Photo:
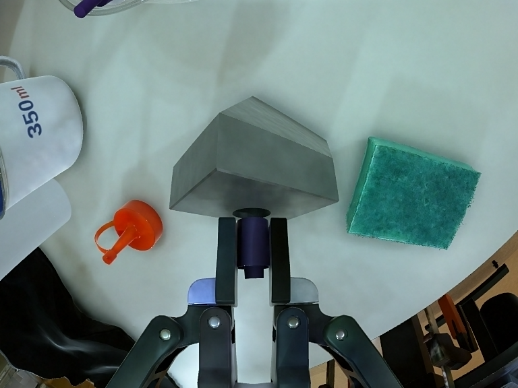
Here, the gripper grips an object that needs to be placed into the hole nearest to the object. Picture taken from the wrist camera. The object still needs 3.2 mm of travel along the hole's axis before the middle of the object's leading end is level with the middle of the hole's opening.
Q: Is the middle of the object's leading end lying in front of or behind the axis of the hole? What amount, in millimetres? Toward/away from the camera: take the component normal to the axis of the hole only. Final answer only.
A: 2 mm behind
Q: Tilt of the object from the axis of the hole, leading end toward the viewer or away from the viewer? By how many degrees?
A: 1° away
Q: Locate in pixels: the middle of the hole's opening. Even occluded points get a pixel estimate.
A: (251, 213)
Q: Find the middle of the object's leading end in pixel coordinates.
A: (252, 221)
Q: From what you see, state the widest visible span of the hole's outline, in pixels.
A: 38
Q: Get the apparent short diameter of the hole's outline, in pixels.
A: 11
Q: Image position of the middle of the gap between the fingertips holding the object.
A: (253, 226)
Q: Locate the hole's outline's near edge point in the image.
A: (251, 207)
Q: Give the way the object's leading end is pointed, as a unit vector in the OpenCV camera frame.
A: [-0.04, -0.93, 0.37]
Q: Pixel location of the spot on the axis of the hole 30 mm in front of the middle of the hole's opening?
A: (253, 275)
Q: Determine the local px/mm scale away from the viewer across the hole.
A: 0.6
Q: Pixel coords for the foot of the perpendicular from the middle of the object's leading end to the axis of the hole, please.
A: (251, 220)
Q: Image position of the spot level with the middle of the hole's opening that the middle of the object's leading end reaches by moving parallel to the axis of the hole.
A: (252, 215)
